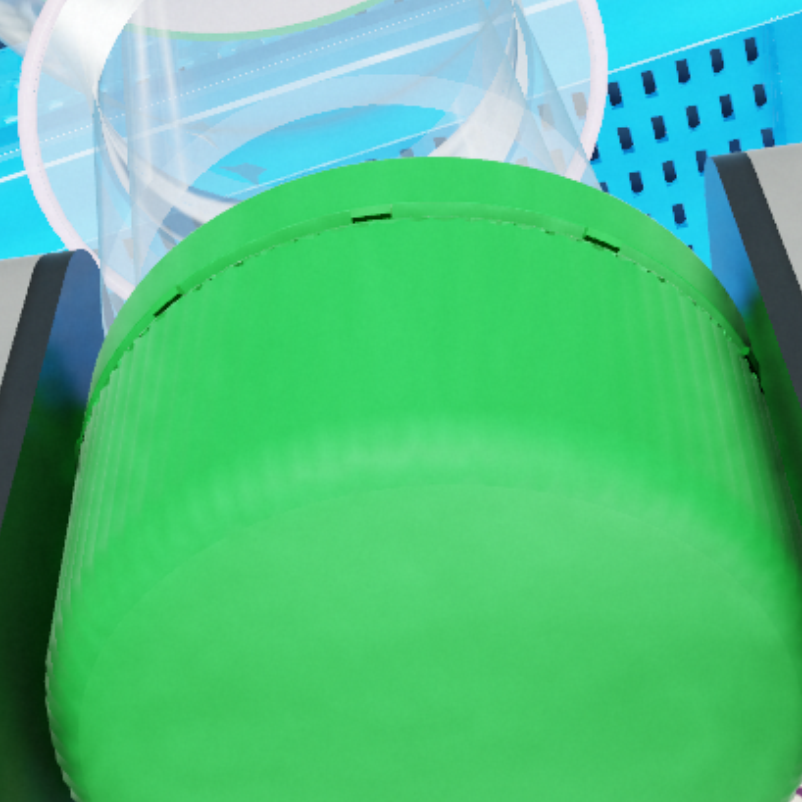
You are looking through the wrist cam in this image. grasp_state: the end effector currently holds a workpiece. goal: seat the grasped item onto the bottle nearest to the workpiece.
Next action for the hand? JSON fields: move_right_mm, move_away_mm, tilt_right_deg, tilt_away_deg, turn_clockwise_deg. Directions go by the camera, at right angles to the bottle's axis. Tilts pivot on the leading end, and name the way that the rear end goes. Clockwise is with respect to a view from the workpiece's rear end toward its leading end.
{"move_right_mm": -1.2, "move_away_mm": -3.3, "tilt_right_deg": 8, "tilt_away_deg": 1, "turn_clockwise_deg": 0}
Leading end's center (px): [426, 432]
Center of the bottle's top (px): [365, 296]
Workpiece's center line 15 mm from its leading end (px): [439, 709]
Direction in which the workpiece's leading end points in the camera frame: [-0.02, -0.49, 0.87]
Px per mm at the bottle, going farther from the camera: 16.5
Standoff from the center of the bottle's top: 6.4 mm
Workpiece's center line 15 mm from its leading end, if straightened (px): [497, 702]
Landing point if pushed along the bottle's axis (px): [402, 341]
